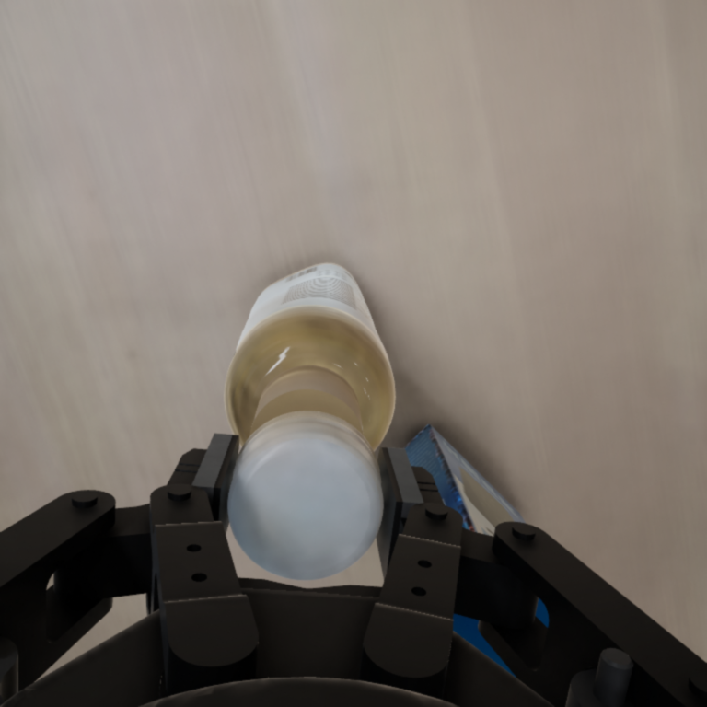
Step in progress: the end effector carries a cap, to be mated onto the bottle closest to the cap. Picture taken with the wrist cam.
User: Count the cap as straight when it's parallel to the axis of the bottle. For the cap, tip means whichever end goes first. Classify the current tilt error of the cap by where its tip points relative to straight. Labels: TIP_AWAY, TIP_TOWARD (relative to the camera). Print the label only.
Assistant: TIP_AWAY

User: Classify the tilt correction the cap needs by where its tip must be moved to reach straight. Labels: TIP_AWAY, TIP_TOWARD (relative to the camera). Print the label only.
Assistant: TIP_TOWARD

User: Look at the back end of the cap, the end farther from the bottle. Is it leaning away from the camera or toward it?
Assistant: Toward it

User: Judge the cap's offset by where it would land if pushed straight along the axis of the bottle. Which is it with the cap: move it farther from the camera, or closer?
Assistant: Move it closer to the camera, 3.2 mm.

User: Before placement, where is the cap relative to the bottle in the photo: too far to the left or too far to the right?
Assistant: It's too far to the right.

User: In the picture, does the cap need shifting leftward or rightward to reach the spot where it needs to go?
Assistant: It needs shifting leftward.
